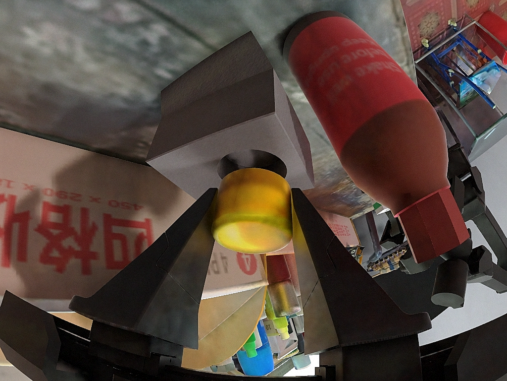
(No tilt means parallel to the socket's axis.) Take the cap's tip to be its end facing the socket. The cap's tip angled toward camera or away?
away

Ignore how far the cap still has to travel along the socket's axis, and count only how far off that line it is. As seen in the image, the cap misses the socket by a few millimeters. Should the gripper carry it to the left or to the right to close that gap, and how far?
To the left, 2 mm

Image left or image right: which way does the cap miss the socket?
Image right

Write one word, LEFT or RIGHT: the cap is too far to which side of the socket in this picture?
RIGHT
